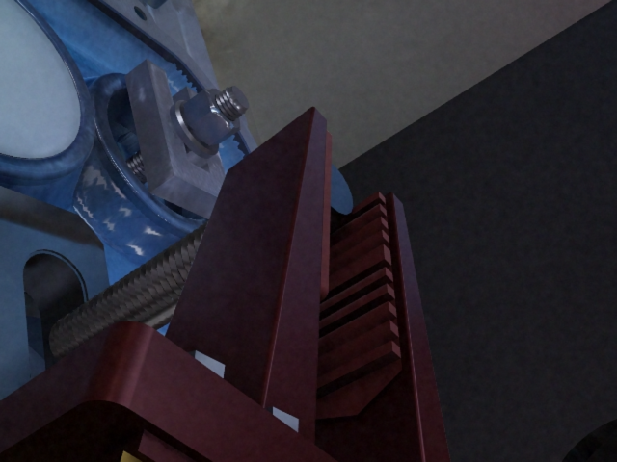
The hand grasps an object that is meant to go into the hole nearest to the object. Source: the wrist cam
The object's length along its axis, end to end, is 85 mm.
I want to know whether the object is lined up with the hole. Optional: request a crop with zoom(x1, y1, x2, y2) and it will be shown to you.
zoom(0, 92, 370, 462)
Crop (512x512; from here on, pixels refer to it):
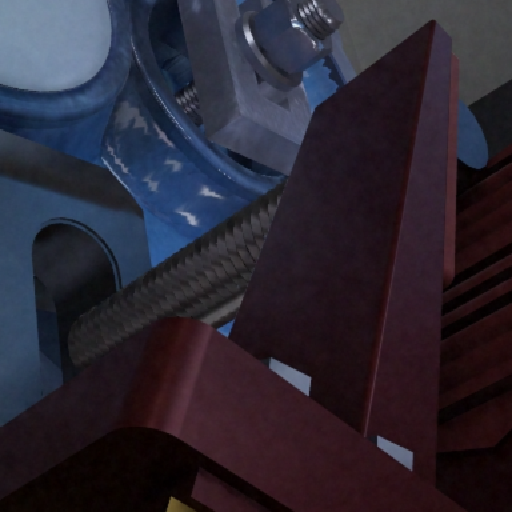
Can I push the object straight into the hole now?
No. Swing the object's back end 9° away from the camera, pivoting on its leading end. Move the object 3 mm up in the image. Then slide it straight in.
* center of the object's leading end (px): x=105, y=347
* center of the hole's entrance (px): x=85, y=337
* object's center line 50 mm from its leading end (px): x=287, y=235
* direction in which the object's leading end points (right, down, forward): [-0.76, 0.44, 0.48]
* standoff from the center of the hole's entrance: 2 mm
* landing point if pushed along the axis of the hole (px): x=97, y=352
